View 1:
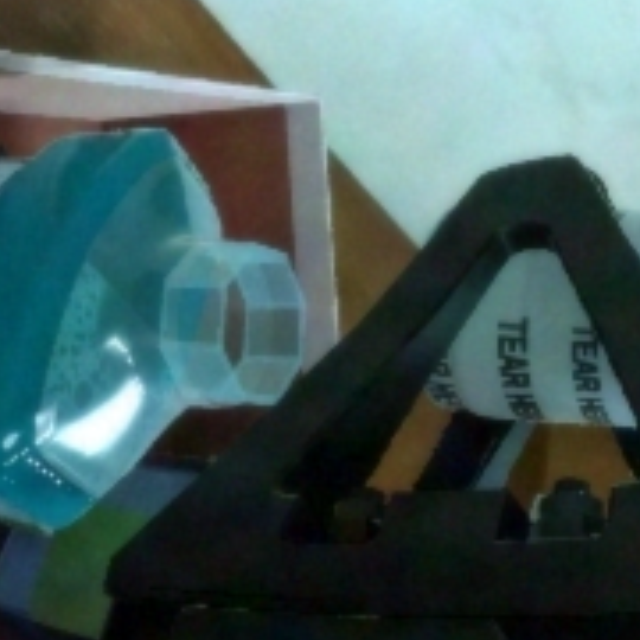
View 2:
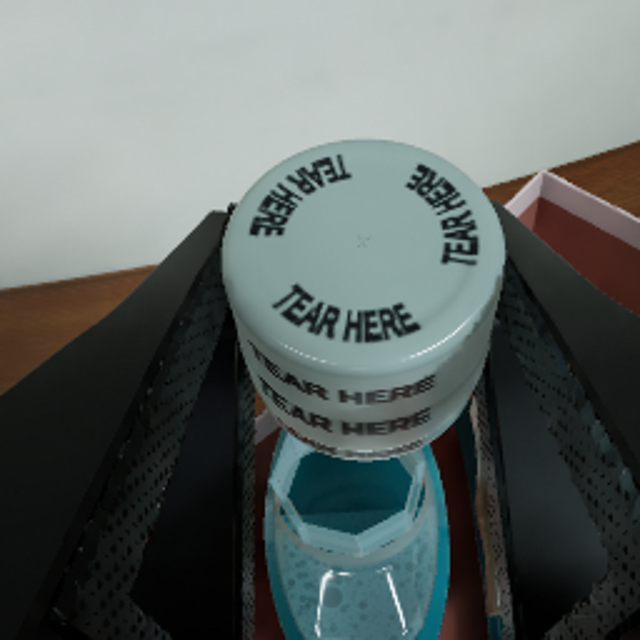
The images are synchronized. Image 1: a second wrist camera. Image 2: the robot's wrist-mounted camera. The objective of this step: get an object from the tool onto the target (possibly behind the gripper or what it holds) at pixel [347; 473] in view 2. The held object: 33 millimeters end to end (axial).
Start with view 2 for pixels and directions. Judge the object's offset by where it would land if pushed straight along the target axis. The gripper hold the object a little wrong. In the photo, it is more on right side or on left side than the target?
Right side
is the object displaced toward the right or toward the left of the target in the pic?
toward the right
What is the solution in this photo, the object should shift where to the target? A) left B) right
A
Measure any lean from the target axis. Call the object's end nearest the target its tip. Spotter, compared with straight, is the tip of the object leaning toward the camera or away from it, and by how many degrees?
Away from the camera, 6°
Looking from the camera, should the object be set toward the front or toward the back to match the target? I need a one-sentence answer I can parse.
It should be set toward the front.
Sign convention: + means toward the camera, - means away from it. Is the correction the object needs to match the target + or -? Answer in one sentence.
The correction is +.
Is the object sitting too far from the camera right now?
Yes
